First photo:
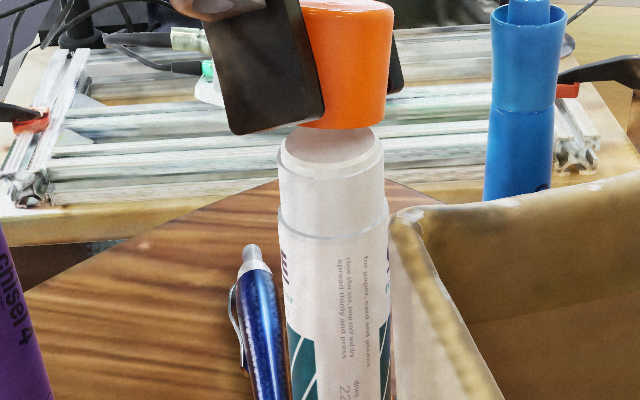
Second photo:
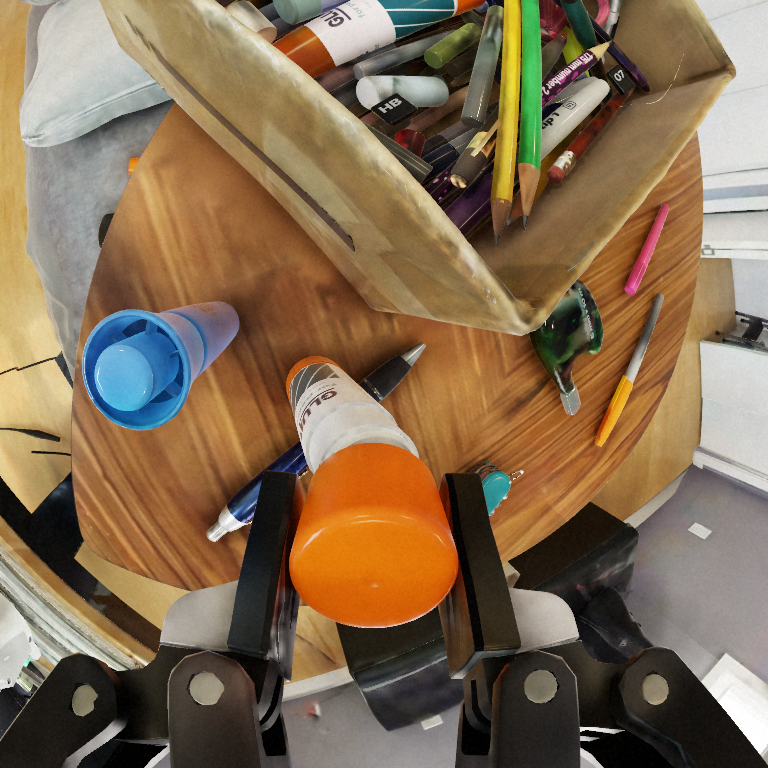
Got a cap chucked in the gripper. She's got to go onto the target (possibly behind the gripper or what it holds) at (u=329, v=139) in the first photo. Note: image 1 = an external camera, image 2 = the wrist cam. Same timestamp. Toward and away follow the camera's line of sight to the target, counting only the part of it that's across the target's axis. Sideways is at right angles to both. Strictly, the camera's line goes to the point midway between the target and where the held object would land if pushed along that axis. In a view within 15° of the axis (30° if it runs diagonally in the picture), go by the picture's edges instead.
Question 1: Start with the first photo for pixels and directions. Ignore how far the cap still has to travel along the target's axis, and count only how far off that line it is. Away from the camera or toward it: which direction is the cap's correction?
Toward the camera.

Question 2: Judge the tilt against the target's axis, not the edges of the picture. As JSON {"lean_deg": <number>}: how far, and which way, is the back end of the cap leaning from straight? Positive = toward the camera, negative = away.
{"lean_deg": -12.9}

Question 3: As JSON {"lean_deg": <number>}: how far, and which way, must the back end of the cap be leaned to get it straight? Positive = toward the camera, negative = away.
{"lean_deg": 12.9}

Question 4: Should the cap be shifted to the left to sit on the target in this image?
No

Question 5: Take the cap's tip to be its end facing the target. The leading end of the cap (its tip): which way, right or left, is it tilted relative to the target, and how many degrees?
Left, 7.1°
